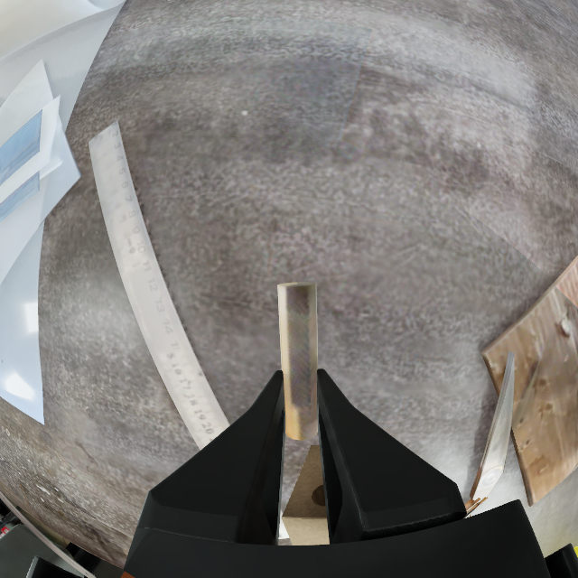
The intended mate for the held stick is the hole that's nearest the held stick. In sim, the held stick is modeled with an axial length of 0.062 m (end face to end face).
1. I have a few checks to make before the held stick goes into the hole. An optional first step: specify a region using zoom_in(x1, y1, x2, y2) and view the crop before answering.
zoom_in(160, 290, 440, 570)
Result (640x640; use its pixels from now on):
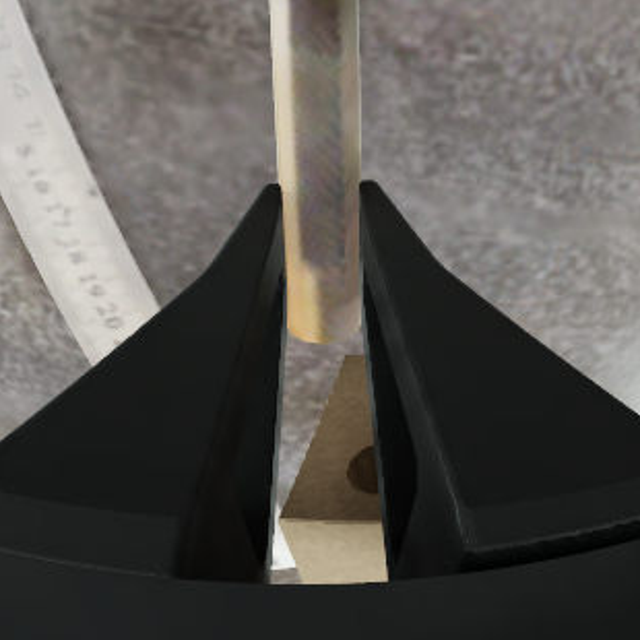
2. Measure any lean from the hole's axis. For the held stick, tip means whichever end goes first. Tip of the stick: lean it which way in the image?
Right
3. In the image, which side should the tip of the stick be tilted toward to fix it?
Right
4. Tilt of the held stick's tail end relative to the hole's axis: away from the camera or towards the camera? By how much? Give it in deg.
towards, 6°
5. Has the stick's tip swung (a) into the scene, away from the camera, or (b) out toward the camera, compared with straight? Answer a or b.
a
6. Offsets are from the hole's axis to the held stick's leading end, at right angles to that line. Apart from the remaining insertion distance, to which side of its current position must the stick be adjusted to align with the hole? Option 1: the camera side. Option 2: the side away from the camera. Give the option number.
1
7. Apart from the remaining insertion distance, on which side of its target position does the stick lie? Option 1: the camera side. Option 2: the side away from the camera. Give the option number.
2
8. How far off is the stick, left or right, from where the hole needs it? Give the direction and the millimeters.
4.8 mm left
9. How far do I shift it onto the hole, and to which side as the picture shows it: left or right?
4.8 mm to the right
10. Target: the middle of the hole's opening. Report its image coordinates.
(388, 466)
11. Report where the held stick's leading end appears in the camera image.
(324, 322)
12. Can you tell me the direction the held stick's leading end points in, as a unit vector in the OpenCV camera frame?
[0.05, 0.99, 0.13]
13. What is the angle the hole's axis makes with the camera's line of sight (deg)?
47°
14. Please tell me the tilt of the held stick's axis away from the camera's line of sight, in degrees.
55°
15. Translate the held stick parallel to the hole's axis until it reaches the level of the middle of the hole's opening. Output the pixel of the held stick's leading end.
(358, 446)
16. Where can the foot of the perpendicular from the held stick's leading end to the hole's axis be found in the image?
(356, 339)
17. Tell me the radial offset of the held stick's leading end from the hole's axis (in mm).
9.9 mm
